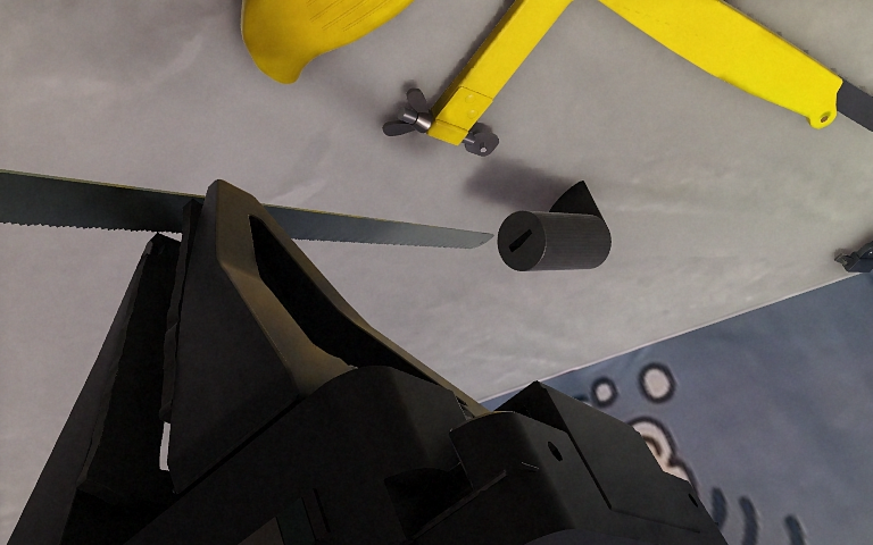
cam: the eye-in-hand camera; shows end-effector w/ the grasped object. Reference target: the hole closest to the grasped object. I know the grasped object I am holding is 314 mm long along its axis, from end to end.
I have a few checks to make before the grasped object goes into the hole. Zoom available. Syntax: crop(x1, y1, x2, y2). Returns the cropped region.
crop(440, 170, 600, 330)
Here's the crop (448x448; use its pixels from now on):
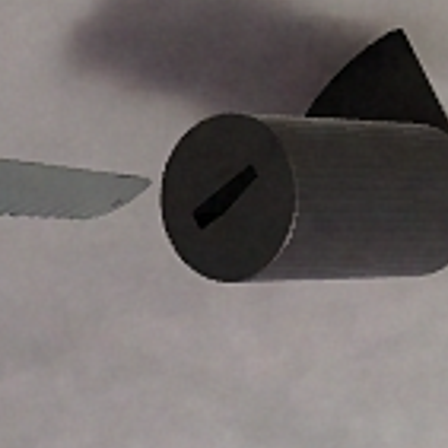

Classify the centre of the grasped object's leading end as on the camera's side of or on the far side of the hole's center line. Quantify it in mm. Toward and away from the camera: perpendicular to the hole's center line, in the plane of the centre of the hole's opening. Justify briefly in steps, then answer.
Leading end at (128, 200), hole at (226, 197)
Gap along the axis ≈ 29.0 mm
Pushed straight in, it lands at (240, 201)
Its miss has a component of 14.0 px towards the camera
Scale that way ≈ 4.92 px/mm
Offset = 14.0 / 4.92 = 2.8 mm
Final answer: 2.8 mm to the camera's side

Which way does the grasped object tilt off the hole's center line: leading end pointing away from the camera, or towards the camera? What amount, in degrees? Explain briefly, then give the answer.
If it were straight, the grasped object would be seen about 39° from end-on
It's seen about 17° from end-on
Its tail end leans 39 - 17 = 22° towards the camera, so its leading end points away from the camera
Final answer: 22 degrees away

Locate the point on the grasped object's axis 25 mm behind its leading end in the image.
(78, 195)

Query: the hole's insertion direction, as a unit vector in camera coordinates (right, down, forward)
[0.67, -0.02, 0.74]

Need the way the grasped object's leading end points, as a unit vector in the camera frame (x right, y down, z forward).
[0.35, -0.01, 0.94]
